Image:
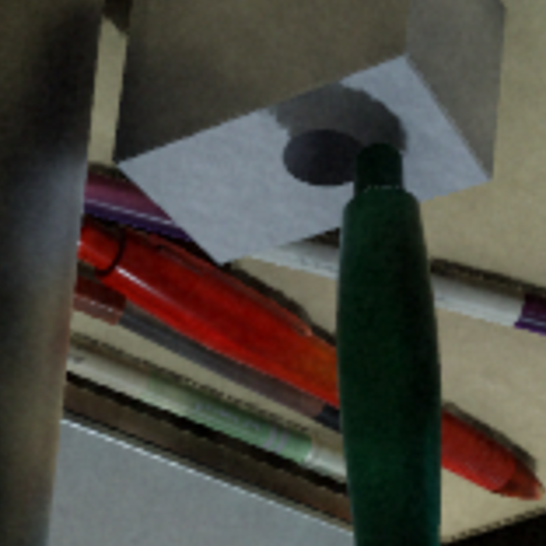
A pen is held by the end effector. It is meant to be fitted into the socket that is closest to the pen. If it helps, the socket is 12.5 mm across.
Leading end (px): (377, 155)
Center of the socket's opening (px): (325, 159)
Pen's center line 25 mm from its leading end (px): (385, 310)
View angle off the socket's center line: 54°
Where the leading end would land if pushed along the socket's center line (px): (378, 147)
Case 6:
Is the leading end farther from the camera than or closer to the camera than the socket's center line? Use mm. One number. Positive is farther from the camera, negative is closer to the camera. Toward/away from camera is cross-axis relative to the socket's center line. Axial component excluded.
-3.1
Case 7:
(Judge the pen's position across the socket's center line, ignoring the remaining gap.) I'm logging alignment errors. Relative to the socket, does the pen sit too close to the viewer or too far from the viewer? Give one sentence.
It sits too close to the viewer.
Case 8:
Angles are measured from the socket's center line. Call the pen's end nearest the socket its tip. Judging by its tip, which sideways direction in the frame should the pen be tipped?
Right
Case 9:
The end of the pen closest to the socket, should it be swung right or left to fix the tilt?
It should be swung right.
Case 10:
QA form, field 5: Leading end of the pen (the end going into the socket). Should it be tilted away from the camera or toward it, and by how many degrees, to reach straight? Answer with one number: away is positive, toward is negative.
-5°
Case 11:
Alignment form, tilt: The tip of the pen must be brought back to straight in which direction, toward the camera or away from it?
The tip must be brought back 5° toward the camera.
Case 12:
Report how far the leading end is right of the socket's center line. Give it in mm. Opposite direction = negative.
7.4
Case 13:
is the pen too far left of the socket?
no
